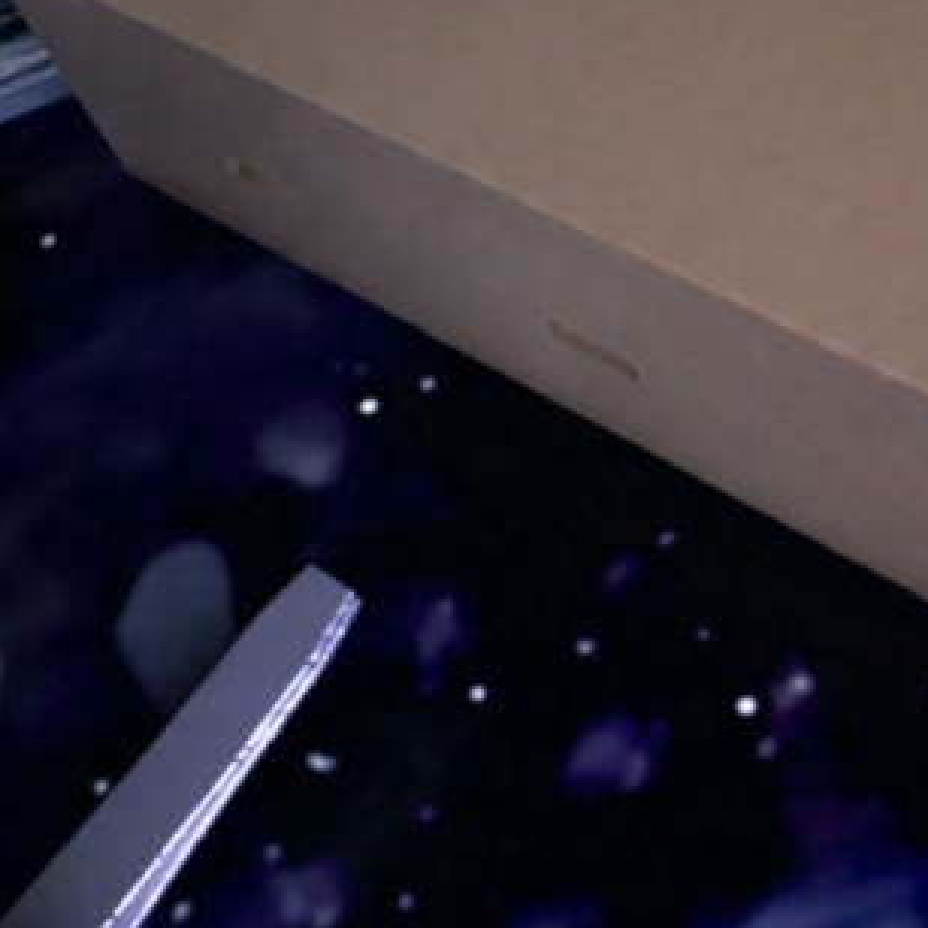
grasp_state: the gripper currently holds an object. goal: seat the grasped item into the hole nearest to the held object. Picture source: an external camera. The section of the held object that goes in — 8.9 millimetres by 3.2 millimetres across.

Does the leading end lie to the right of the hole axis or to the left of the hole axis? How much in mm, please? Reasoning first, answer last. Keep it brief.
Leading end at (336, 582), hole at (593, 350)
Gap along the axis ≈ 30.0 mm
Pushed straight in, it lands at (527, 324)
Its miss has a component of 68.7 px to the left
Scale that way ≈ 10.97 px/mm
Offset = 68.7 / 10.97 = 6.3 mm
So: 6.3 mm left
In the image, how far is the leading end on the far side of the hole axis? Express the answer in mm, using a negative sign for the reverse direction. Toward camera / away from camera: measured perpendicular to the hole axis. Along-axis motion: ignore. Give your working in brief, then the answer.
Leading end at (336, 582), hole at (593, 350)
Gap along the axis ≈ 30.0 mm
Pushed straight in, it lands at (527, 324)
Its miss has a component of 18.0 px further from the camera
Scale that way ≈ 3.41 px/mm
Offset = 18.0 / 3.41 = 5.3 mm
So: 5.3
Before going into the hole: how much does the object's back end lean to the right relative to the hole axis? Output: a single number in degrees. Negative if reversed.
-1
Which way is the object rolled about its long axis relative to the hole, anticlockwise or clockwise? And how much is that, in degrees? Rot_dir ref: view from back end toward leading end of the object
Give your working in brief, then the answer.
Across its leading end, its midline runs from (313, 567) to (358, 598)
Matched to the hole, that would run from (311, 565) to (361, 601)
So it's rolled about 10° anticlockwise
So: 10° anticlockwise
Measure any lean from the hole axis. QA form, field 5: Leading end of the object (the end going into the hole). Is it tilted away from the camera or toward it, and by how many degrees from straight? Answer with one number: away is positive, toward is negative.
-4°
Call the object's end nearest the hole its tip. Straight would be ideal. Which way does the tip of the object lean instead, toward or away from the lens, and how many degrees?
Toward the lens, 4°
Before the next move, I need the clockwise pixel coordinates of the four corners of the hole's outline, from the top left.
(546, 318), (633, 362), (640, 383), (555, 339)
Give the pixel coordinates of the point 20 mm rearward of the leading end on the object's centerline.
(195, 765)
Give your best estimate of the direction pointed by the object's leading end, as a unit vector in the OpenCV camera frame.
[0.61, -0.77, 0.20]
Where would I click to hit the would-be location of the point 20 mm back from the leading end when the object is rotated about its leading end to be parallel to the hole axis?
(198, 768)
